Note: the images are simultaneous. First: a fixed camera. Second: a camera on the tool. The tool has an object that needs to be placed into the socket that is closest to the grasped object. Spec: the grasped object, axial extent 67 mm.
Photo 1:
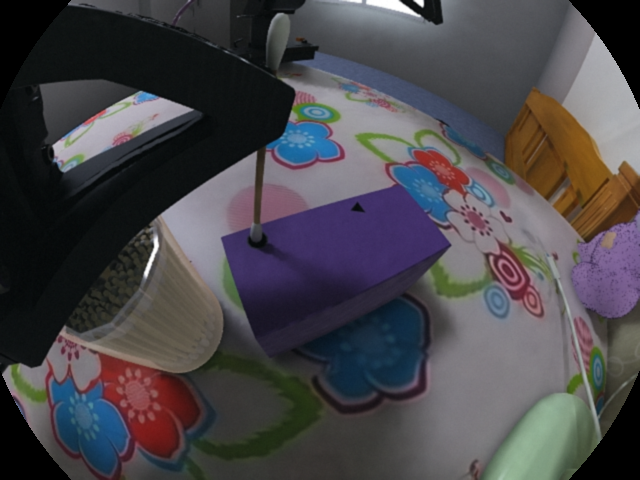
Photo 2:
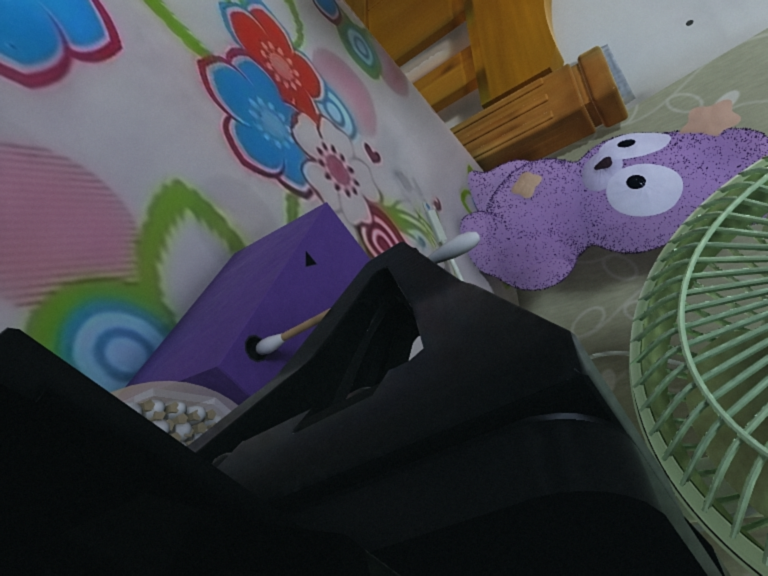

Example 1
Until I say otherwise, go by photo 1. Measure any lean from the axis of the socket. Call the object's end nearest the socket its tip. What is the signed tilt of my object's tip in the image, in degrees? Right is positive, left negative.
-7°
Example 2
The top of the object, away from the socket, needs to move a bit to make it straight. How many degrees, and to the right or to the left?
7° to the left
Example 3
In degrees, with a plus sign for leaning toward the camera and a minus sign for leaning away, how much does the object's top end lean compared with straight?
-3°
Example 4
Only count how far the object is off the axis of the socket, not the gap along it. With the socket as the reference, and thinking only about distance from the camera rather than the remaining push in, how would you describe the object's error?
Closer to the camera than the target
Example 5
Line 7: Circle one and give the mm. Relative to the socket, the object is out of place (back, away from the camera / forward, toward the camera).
Forward, toward the camera, 0.6 mm
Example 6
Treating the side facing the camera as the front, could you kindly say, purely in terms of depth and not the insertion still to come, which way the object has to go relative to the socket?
Toward the back
